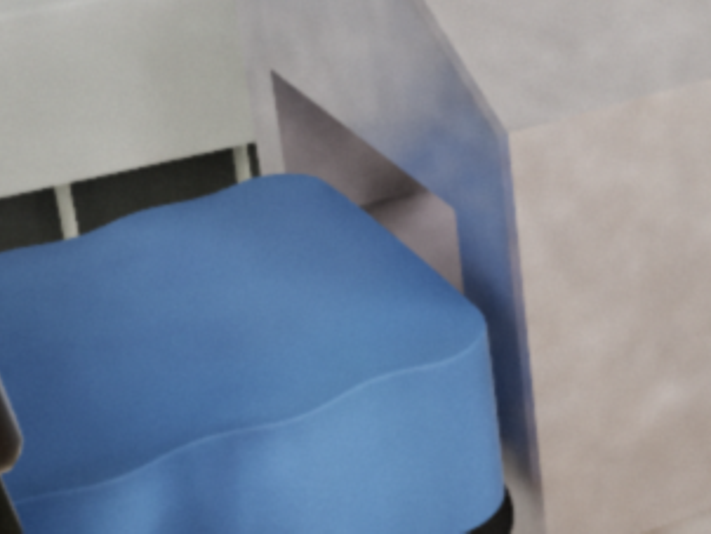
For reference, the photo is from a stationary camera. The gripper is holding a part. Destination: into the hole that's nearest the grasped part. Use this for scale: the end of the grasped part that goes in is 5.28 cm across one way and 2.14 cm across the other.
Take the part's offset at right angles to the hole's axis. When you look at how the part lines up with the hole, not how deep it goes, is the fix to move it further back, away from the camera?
Yes
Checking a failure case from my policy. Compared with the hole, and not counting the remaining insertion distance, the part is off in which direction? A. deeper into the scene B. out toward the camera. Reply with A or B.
B
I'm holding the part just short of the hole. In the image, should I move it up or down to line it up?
up
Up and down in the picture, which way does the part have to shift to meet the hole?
Up
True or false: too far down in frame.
True
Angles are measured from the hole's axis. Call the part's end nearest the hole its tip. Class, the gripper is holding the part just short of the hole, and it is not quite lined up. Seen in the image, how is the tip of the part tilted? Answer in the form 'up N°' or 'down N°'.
up 2°
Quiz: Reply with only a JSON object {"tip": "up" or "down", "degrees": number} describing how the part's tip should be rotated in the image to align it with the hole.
{"tip": "down", "degrees": 2}
